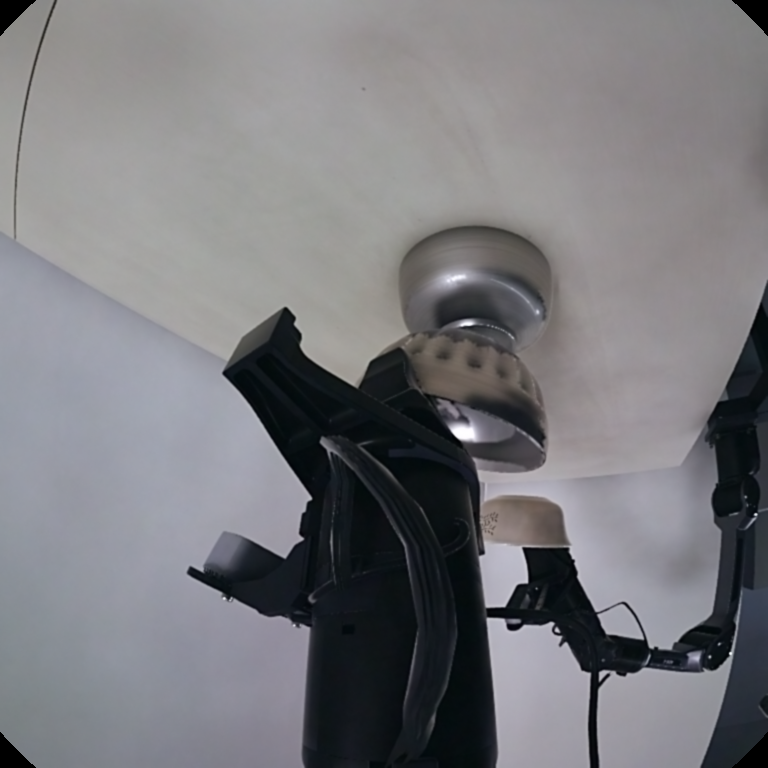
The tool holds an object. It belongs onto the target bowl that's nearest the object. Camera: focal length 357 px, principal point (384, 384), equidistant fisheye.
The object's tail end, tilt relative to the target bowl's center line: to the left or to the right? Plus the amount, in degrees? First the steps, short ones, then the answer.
Leading end at (469, 355)
50 mm back along its center line: (450, 416)
If it were straight, that would be at (467, 419)
The difference has a component of 16.9 px to the left
At about 1.46 px/mm, that's 16.9 / 1.46 = 11.6 mm
Its tail end leans asin(11.6 / 50) = 13° that way, so its leading end points to the right
Final answer: 13° left
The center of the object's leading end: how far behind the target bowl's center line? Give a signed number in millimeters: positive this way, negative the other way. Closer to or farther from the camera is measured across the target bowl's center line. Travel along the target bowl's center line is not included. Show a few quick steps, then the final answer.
Leading end at (469, 355), target bowl at (476, 347)
Gap along the axis ≈ 16.9 mm
Pushed straight on, it lands at (469, 335)
Its miss has a component of 12.2 px toward the viewer
Scale that way ≈ 0.67 px/mm
Offset = 12.2 / 0.67 = 18.2 mm
Final answer: -18.2
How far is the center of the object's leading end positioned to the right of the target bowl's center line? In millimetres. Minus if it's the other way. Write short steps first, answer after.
Leading end at (469, 355), target bowl at (476, 347)
Gap along the axis ≈ 16.9 mm
Pushed straight on, it lands at (469, 335)
Its miss has a component of 6.7 px to the left
Scale that way ≈ 1.27 px/mm
Offset = 6.7 / 1.27 = 5.3 mm
Final answer: -5.3
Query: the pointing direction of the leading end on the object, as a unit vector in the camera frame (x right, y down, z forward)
[0.35, -0.87, 0.36]
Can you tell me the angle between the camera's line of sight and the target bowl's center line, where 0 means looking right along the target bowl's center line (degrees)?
59
